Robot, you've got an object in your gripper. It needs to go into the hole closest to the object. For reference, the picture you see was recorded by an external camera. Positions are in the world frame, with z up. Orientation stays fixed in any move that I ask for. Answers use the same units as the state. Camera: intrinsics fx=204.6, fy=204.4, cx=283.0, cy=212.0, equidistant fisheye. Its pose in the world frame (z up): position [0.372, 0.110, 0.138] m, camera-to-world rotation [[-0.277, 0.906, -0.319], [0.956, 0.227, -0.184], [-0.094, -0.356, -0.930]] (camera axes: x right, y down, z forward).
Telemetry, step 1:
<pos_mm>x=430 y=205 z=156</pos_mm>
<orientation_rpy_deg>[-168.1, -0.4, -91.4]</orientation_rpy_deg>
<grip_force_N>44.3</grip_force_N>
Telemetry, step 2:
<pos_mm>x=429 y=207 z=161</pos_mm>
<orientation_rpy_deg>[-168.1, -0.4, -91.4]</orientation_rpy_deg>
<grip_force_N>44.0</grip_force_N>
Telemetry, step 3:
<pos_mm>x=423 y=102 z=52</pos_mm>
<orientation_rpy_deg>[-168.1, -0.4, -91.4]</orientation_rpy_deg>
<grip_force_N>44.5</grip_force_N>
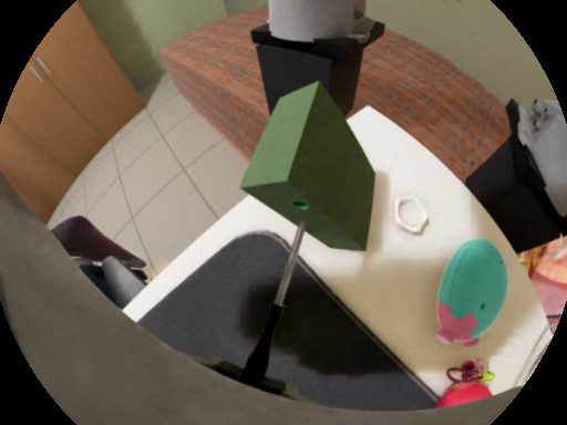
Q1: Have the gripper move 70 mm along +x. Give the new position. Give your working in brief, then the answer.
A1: Now at x=423 y=102 z=52
Move by x=70 y=0 z=0
x: 423 + 70 = 493
y: 102 + 0 = 102
z: 52 + 0 = 52
=> x=493 y=102 z=52

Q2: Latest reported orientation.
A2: [-168.1, -0.4, -91.4]

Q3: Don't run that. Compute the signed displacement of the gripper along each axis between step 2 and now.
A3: x=-6 y=-105 z=-109
